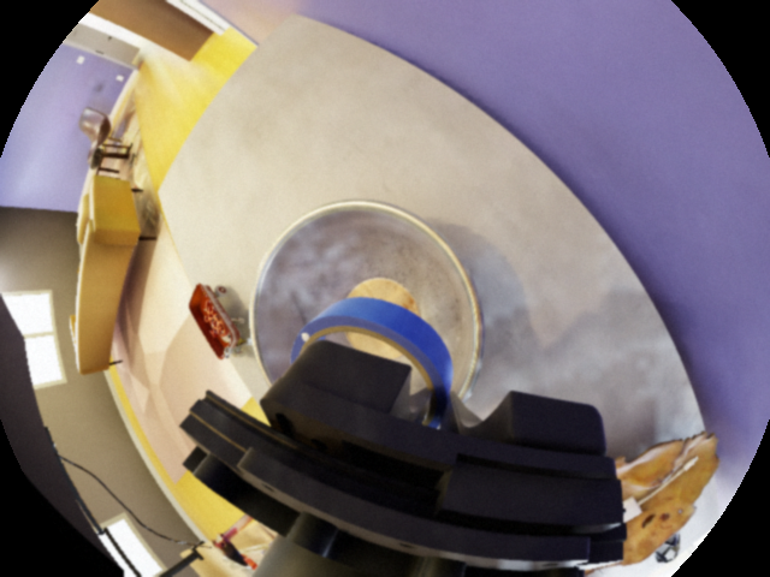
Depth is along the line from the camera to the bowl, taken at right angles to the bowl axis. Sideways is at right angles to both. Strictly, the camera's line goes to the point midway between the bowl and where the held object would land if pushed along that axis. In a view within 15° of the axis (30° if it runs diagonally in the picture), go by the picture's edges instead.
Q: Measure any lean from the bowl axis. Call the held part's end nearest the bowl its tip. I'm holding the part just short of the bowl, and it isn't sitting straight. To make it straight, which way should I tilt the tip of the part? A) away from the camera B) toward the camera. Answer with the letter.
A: A

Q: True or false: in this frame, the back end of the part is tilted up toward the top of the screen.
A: False

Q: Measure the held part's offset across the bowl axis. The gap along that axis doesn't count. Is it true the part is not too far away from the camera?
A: Yes

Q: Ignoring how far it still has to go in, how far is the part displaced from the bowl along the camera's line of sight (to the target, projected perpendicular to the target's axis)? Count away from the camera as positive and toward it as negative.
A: -20.4 mm

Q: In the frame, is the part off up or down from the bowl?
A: down

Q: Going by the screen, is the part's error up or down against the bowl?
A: The error is down on the screen.

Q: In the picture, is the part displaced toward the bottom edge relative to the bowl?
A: Yes
